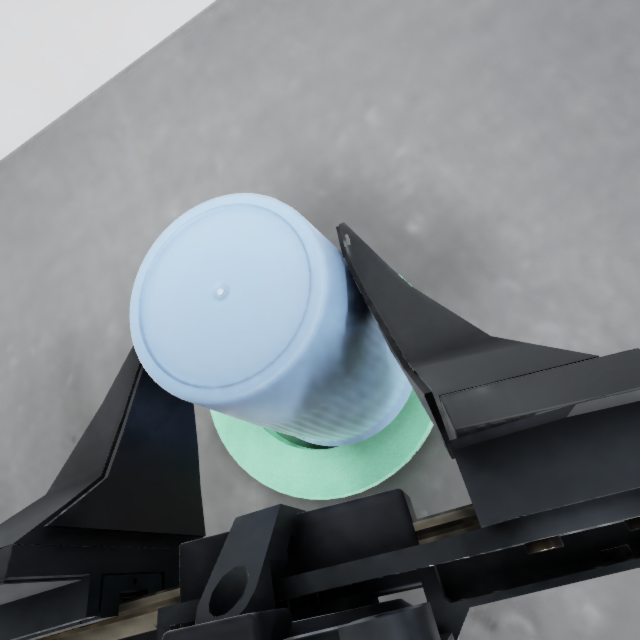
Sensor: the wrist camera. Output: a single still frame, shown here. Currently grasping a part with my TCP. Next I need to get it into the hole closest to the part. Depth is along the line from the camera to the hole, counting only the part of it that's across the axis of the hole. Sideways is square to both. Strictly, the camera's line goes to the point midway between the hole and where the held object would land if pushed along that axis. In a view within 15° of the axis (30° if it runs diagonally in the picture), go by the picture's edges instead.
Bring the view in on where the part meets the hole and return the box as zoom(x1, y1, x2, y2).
zoom(140, 230, 520, 610)
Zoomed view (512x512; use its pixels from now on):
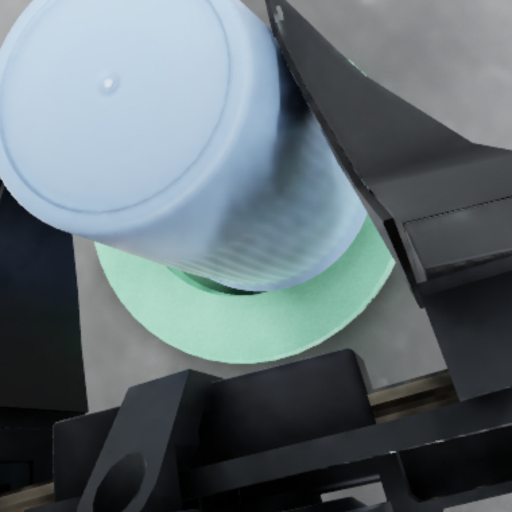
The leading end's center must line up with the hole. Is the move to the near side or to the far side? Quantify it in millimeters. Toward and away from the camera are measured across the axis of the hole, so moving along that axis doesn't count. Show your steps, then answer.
Leading end at (258, 173), hole at (235, 182)
Gap along the axis ≈ 11.0 mm
Pushed straight in, it lands at (266, 178)
Its miss has a component of 25.8 px to the near side
Scale that way ≈ 2.38 px/mm
Offset = 25.8 / 2.38 = 10.8 mm
Answer: far side, 10.8 mm
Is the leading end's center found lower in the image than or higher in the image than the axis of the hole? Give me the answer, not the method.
higher
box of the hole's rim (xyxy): [138, 79, 344, 295]
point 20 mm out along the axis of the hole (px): (217, 173)
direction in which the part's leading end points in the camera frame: [0.30, 0.26, 0.92]
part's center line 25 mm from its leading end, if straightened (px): (238, 160)
